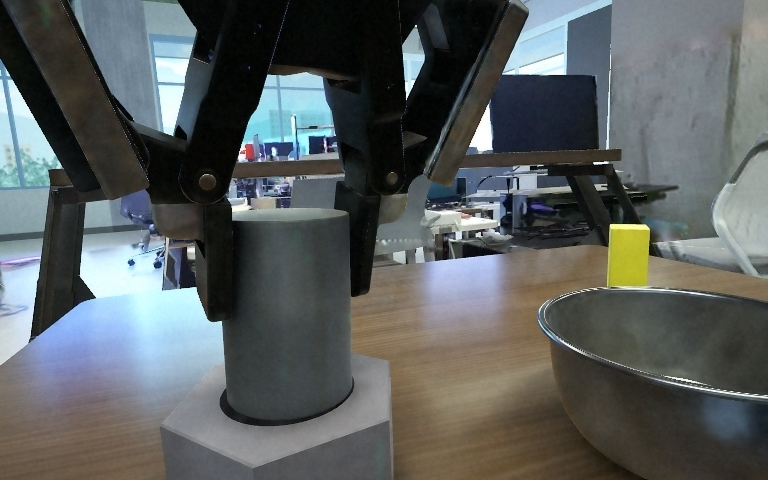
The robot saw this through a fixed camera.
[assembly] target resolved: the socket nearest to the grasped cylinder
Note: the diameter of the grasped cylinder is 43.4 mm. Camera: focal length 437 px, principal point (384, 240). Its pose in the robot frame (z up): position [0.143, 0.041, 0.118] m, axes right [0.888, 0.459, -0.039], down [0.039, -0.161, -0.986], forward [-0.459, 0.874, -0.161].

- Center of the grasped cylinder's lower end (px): (291, 386)
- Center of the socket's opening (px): (289, 388)
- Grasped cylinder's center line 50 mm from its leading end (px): (285, 249)
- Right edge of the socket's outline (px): (353, 378)
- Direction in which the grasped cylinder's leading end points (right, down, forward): [0.01, 0.99, 0.16]
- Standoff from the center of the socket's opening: 1.8 mm
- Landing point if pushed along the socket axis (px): (291, 391)
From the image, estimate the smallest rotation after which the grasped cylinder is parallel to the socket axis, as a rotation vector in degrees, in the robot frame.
[1, -2, 0]
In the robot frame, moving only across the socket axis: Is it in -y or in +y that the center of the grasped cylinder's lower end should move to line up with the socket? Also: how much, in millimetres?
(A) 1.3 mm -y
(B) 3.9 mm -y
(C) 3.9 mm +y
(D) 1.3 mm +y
D
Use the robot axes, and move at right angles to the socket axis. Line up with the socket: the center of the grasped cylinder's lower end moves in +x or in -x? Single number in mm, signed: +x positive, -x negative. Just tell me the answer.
-2.3
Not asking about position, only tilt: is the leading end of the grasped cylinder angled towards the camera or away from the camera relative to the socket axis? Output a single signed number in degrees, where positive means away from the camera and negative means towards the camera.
0
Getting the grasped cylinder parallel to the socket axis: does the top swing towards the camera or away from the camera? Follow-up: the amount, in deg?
0 degrees
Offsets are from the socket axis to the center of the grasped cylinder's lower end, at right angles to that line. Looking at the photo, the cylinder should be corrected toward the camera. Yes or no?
No
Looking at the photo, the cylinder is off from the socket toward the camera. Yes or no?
Yes
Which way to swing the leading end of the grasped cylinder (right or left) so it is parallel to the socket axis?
Right
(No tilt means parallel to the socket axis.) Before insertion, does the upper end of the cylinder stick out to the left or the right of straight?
right
